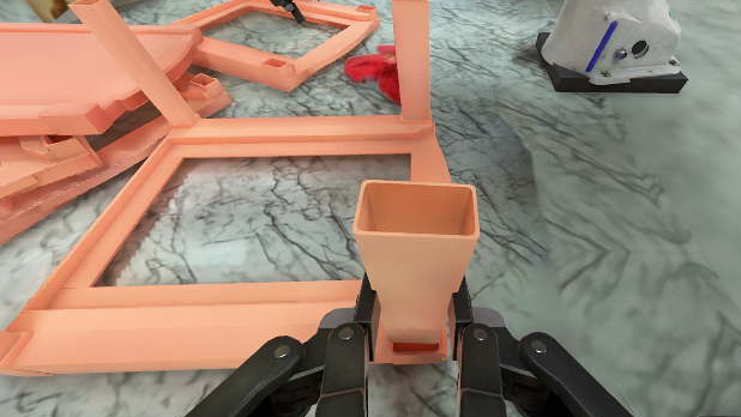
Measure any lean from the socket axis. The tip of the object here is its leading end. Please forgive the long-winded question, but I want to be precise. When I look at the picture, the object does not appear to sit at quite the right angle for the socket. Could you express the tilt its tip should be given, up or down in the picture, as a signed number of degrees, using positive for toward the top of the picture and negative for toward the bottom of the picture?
-2°
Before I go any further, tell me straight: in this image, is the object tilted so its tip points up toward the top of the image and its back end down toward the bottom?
Yes
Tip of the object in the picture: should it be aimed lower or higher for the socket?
lower
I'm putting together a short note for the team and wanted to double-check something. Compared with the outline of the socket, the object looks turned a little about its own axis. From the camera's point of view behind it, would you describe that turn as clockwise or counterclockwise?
Clockwise
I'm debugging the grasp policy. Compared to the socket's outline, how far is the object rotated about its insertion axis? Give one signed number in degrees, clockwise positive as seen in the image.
3°
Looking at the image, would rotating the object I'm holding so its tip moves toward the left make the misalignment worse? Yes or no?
Yes
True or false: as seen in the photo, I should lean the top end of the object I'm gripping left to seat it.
True
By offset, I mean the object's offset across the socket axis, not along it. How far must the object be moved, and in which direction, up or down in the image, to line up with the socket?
5 mm down
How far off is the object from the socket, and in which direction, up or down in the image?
5 mm up
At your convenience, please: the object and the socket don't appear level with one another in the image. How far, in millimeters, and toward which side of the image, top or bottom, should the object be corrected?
Toward the bottom, 5 mm
